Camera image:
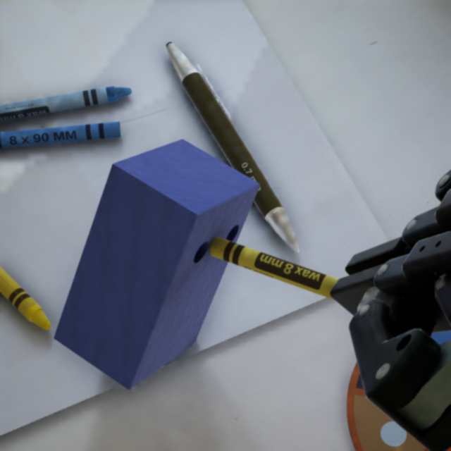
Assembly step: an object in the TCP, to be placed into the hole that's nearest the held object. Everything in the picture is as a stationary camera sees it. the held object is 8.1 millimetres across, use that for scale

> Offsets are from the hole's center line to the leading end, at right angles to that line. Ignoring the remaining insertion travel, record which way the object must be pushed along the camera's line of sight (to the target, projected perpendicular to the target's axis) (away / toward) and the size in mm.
Toward, 5.7 mm
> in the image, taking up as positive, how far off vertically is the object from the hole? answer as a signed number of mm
+4.9 mm
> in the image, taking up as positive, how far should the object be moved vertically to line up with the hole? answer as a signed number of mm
-4.9 mm
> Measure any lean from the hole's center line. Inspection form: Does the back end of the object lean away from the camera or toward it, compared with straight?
The back end leans 4.6° toward the camera.
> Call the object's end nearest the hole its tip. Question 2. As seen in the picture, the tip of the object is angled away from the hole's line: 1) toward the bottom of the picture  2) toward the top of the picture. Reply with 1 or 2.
1
